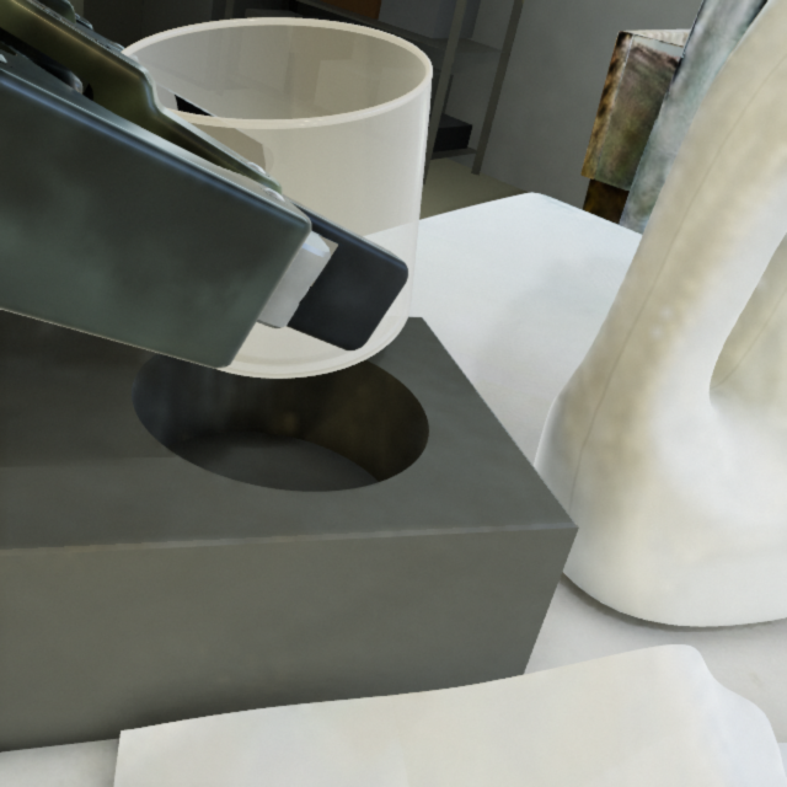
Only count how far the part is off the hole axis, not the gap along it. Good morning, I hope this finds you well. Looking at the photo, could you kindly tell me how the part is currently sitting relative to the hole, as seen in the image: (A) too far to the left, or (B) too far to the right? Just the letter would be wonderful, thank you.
A

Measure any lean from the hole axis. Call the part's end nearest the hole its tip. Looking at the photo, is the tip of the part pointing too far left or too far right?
It's pointing too far right.

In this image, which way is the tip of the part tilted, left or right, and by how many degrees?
Right, 10 degrees

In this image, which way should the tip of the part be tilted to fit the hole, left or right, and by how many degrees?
Left, 10 degrees

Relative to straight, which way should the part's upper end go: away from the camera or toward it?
Its upper end should go away from the camera.

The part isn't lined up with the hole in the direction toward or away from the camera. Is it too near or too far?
Too far

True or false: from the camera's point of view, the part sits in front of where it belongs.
False
